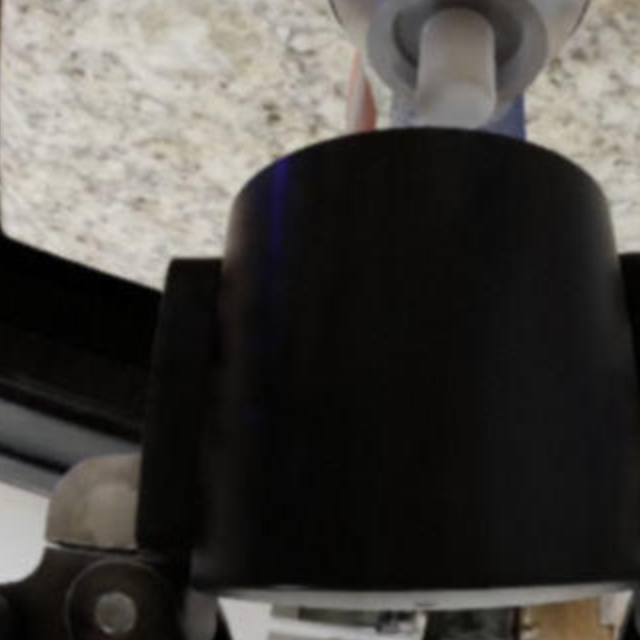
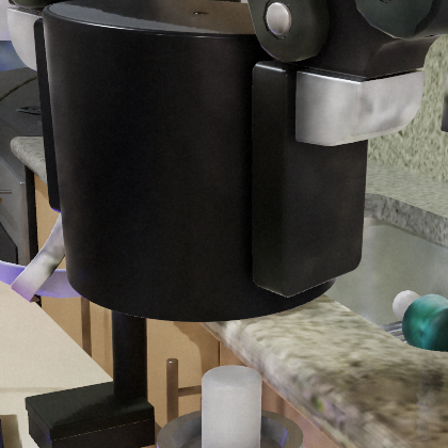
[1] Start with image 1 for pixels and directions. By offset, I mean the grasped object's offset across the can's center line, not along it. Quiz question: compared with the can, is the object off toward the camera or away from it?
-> Away from it
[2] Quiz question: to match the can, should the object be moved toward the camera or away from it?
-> Toward it
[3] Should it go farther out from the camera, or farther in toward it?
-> Farther in toward the camera, 3.0 mm.
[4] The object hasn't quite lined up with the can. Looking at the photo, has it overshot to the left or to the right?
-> It has overshot to the left.
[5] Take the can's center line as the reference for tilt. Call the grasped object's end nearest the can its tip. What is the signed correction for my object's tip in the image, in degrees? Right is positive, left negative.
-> 4°
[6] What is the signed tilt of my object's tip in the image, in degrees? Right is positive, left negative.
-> -4°
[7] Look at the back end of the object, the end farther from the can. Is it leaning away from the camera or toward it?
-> Away
